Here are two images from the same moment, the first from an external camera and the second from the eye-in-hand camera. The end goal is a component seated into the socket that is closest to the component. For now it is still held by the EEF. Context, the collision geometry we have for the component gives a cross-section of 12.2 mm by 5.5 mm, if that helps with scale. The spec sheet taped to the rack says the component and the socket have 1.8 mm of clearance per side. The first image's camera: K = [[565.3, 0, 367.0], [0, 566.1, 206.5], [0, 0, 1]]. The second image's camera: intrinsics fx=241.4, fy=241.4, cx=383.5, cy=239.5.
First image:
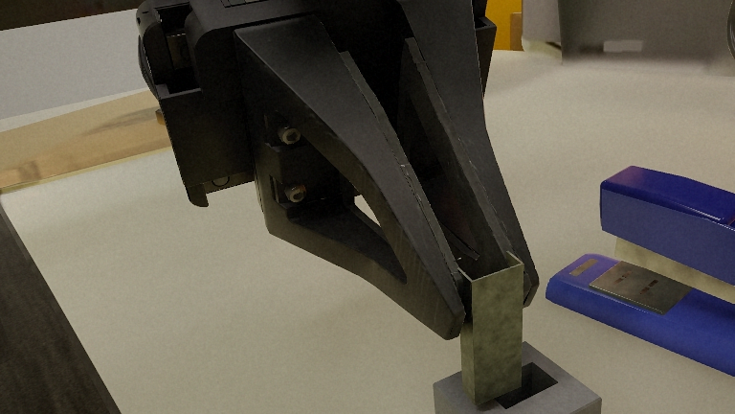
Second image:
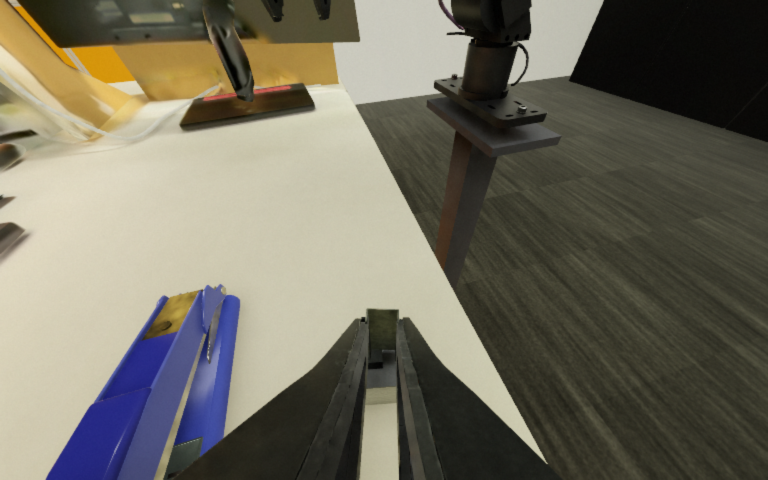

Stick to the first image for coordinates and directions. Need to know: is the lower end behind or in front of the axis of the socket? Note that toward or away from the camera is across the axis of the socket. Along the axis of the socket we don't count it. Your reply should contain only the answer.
In front

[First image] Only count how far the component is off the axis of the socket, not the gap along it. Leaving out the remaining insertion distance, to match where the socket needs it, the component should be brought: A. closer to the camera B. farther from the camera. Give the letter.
B

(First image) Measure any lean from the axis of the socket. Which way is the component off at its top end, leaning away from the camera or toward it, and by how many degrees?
Toward the camera, 5°

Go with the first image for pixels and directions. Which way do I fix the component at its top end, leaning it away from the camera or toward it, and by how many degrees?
Away from the camera, 5°

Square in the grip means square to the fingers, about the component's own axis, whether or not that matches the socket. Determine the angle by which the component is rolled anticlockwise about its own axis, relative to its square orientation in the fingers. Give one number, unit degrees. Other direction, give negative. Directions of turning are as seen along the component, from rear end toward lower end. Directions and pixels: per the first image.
-1

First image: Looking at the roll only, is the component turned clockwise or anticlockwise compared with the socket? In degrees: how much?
5° clockwise

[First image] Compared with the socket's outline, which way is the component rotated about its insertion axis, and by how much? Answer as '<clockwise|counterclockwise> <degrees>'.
clockwise 5

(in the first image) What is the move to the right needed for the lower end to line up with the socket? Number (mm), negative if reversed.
6.3

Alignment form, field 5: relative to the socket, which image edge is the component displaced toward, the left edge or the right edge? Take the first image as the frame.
Left edge
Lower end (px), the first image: [491, 388]
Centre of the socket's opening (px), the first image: [519, 384]
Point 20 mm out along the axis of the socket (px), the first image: [519, 314]
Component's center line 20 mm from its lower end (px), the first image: [491, 320]
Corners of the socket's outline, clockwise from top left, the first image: [480, 386], [532, 361], [558, 382], [505, 409]
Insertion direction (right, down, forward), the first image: [0.11, 0.91, 0.40]
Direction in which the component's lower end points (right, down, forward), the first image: [0.11, 0.88, 0.47]
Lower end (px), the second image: [383, 354]
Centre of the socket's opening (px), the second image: [365, 359]
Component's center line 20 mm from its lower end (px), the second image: [382, 333]
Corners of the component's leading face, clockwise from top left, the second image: [370, 348], [396, 349], [396, 361], [369, 360]
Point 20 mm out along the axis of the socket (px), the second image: [360, 342]
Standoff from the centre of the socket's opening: 3.2 mm
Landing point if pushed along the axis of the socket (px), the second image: [383, 357]
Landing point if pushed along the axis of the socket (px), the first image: [492, 399]
